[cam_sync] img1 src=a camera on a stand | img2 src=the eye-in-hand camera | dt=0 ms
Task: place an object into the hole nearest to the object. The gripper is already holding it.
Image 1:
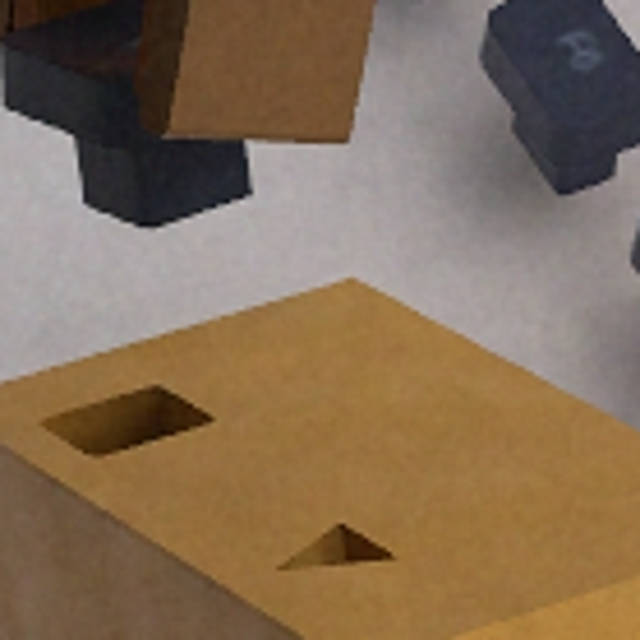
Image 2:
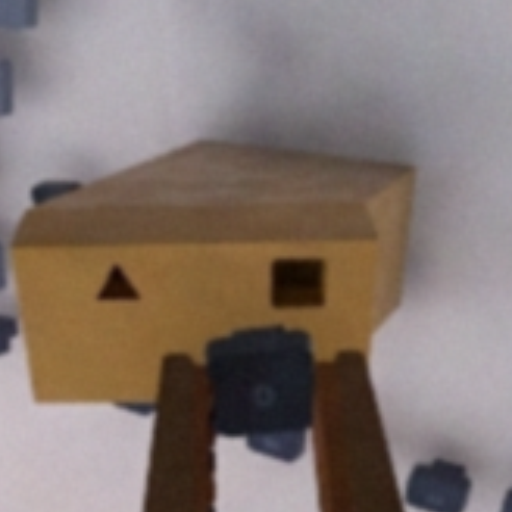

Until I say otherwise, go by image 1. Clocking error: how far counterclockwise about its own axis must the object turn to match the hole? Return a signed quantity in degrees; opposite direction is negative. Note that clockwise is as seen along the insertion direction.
-6
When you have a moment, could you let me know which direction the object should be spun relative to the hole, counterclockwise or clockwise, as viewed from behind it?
Clockwise
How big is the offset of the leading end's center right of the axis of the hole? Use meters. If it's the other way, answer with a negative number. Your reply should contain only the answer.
0.0050
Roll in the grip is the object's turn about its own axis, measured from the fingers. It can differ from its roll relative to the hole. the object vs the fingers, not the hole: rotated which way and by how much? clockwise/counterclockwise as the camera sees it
counterclockwise, 7°
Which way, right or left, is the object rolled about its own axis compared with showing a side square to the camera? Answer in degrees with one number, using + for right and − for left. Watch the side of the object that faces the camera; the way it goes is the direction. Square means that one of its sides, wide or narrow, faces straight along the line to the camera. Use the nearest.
30
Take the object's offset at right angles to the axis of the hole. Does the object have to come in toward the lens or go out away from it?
out
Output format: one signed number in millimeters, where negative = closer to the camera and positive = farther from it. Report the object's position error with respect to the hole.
-6.1
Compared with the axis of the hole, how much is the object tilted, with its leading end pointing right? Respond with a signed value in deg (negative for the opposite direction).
0
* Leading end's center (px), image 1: [168, 198]
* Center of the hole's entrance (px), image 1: [126, 421]
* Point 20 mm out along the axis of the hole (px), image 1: [83, 141]
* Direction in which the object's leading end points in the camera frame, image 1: [0.10, 0.90, 0.42]
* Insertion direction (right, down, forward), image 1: [0.11, 0.90, 0.42]
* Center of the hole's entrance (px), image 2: [298, 283]
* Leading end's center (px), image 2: [260, 350]
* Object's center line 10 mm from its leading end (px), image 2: [263, 387]
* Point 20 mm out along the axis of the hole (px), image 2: [310, 347]
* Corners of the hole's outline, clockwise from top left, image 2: [271, 259], [327, 258], [325, 306], [270, 308]
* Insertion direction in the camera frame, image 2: [-0.07, -0.48, 0.87]
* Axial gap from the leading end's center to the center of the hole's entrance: 0.0173 m
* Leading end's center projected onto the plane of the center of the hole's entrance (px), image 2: [254, 295]
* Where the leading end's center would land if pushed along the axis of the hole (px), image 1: [204, 442]
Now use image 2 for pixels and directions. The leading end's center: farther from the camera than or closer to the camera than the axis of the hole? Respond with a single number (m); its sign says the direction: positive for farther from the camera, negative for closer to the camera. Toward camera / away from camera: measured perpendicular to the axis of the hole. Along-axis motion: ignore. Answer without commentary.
0.0012
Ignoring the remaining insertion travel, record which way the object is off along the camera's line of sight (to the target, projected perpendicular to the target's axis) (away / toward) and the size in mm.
Away, 1.2 mm
